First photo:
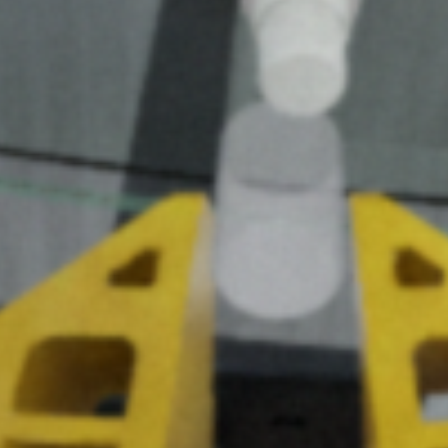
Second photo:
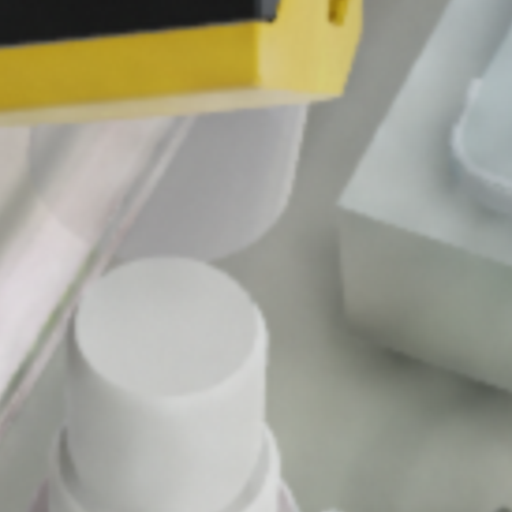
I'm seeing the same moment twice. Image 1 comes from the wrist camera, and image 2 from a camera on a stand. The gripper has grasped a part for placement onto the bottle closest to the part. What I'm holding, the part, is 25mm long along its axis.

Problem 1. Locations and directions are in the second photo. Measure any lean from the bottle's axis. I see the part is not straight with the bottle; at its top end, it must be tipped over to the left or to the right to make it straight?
It must be tipped to the left.
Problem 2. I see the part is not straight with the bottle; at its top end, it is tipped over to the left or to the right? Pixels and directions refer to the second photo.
It is tipped to the right.
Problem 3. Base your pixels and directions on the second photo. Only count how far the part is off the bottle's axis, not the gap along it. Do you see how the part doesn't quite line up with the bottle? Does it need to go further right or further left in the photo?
It needs to go further right.
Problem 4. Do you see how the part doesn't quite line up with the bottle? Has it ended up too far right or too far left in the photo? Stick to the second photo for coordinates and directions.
It's ended up too far left.
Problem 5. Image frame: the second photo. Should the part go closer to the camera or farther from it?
Closer
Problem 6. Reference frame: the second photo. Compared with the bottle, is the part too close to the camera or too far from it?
Too far
